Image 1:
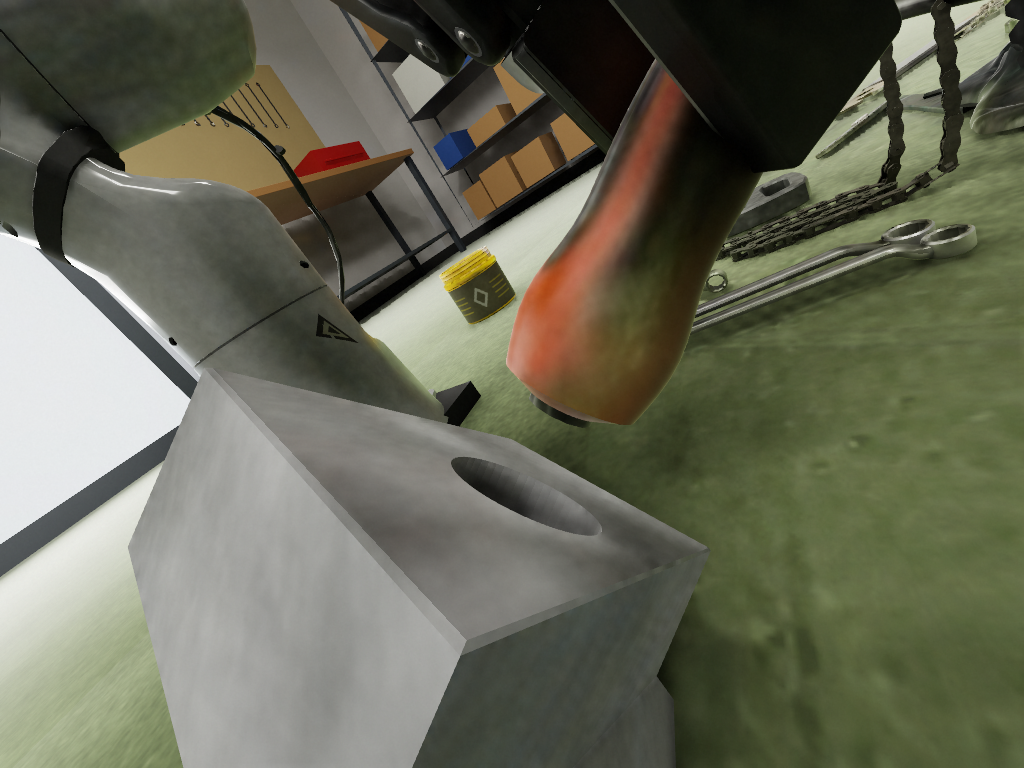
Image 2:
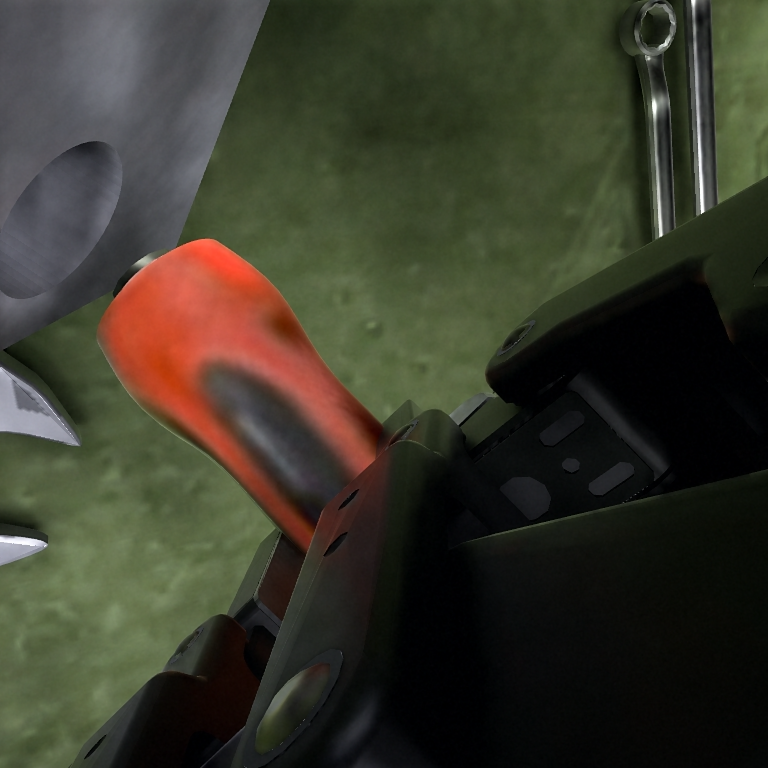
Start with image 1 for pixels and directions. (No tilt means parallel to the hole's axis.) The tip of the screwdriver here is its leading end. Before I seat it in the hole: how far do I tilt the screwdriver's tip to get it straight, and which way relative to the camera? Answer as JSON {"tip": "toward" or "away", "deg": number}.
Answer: {"tip": "toward", "deg": 14}

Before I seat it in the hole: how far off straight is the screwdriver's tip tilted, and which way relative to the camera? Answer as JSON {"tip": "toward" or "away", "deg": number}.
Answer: {"tip": "away", "deg": 14}

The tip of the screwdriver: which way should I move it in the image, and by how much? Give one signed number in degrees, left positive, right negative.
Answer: -3°
